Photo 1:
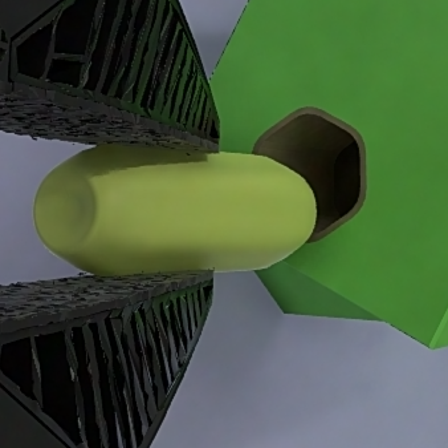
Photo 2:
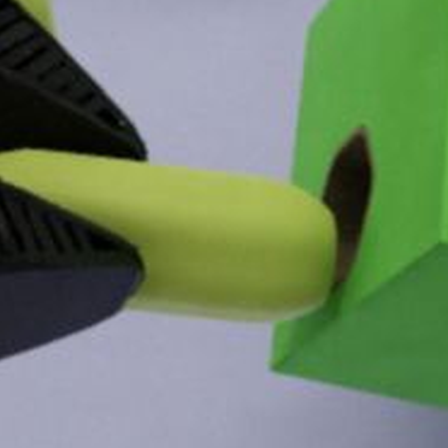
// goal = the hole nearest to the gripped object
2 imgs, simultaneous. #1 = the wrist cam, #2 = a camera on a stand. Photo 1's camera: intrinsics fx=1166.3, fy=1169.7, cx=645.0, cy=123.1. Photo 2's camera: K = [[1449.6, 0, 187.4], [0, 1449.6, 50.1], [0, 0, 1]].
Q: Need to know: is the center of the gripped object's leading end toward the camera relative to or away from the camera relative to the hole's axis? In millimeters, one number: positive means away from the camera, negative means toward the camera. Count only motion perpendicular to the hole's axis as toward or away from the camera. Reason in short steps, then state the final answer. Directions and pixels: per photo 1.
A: Photo 1: leading end at (287, 212), hole at (307, 174)
Photo 2: leading end at (327, 258), hole at (341, 211)
Let g be the gap along the axis, d the offset away from photo 1's camera, and s the offset downward in photo 1
s ≈ 7.5 mm
In photo 1 it looks 2.8 mm out along the axis: 0.48 g + 0.88 d - 0.03 s = 2.8
In photo 2 it looks 0.5 mm out along the axis: 0.96 g + 0.2 d - 0.21 s = 0.5
Solving: g = 1.6 mm, d = 2.5 mm
So: 2.5
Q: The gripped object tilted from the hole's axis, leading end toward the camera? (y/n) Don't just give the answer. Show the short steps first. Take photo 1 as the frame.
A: If it were straight, the gripped object would be seen about 29° from end-on
It's seen about 37° from end-on
Its tail end leans 37 - 29 = 8° away from the camera, so its leading end points toward the camera
So: Yes
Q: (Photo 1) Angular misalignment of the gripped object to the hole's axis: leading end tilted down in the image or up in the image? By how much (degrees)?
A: Up, 1 deg
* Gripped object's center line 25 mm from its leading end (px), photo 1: (195, 211)
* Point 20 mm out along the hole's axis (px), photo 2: (210, 180)
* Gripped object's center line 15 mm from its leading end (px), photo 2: (223, 246)
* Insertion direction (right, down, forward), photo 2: [0.96, 0.24, 0.17]
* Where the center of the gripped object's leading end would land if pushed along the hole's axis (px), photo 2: (338, 261)
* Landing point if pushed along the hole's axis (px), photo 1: (292, 212)
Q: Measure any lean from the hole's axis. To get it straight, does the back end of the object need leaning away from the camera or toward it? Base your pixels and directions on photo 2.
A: Toward the camera
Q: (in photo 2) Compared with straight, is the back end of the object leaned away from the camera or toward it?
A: Away from the camera
